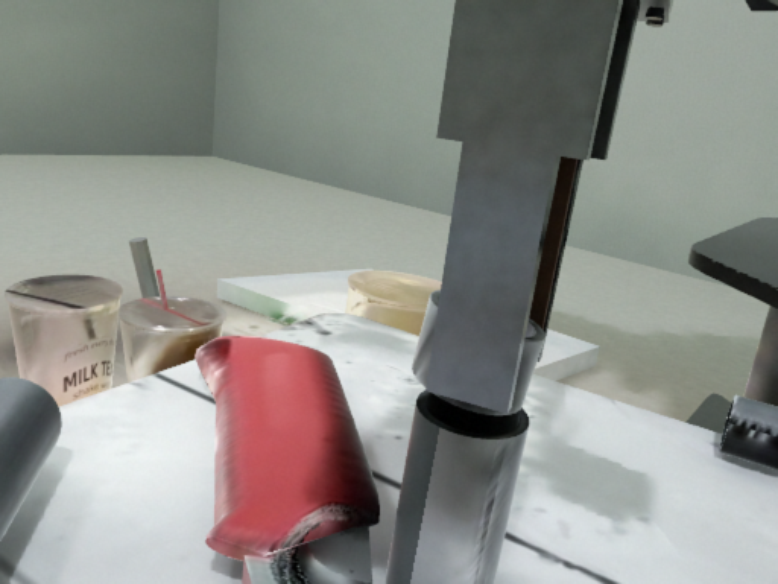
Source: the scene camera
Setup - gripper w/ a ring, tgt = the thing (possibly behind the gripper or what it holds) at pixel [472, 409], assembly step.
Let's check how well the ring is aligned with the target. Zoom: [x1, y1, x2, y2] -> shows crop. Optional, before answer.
[320, 280, 560, 520]
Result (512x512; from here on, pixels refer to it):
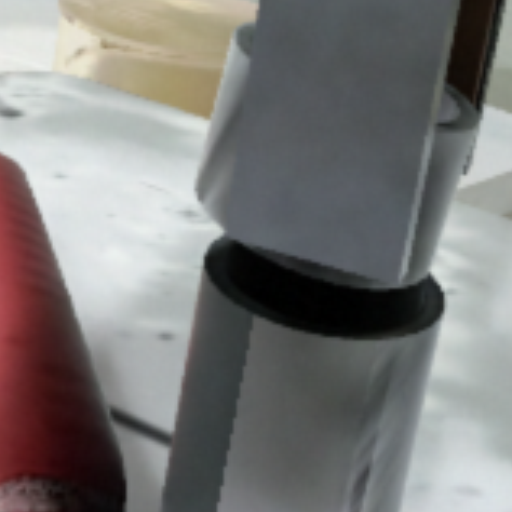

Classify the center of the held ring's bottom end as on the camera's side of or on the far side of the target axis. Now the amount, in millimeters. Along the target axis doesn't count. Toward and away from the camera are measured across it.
1 mm to the far side

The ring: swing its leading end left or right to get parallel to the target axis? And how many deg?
8.2° right

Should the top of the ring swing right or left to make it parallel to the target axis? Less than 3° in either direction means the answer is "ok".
Left

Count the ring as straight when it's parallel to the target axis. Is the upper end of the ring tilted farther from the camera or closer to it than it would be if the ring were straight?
farther

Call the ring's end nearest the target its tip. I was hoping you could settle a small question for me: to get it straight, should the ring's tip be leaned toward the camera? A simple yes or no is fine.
No

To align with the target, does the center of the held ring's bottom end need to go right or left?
Right

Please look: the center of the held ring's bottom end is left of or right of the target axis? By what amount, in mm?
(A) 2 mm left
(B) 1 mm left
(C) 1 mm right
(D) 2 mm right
A
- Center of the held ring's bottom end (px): (313, 227)
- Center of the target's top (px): (323, 275)
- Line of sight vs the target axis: 65.0°
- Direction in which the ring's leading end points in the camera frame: [-0.26, 0.93, 0.27]
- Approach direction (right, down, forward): [-0.12, 0.95, 0.28]
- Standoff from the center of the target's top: 5 mm
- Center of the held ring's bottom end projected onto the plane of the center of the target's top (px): (306, 268)
